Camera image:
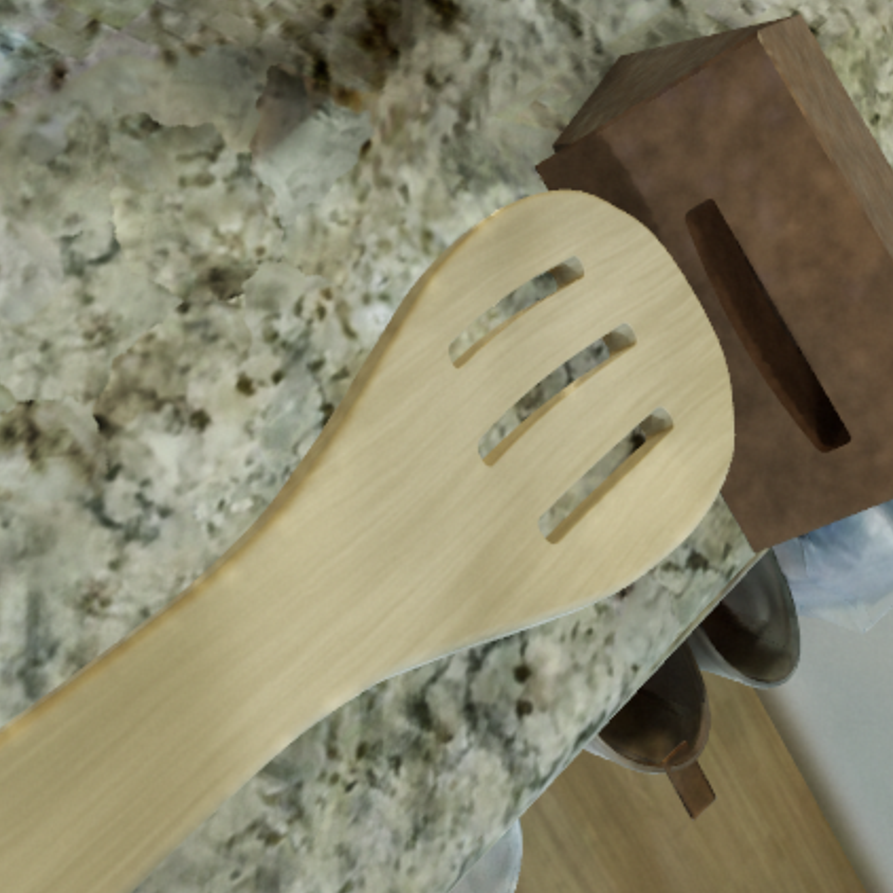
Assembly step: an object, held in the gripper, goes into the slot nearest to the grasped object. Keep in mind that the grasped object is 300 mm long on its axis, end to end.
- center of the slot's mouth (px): [760, 328]
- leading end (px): [682, 295]
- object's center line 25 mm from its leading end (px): [624, 344]
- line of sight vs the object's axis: 30.3°
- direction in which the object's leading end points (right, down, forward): [0.46, -0.21, 0.86]
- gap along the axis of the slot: 31.0 mm
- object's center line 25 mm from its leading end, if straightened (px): [629, 338]
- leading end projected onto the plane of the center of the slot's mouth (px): [735, 250]
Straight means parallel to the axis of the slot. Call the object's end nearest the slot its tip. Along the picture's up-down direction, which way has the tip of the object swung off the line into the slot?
Upward
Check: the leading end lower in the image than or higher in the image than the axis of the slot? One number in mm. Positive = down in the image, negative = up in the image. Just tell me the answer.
-15.6
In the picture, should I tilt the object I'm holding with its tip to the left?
Yes
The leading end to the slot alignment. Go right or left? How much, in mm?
5.7 mm right
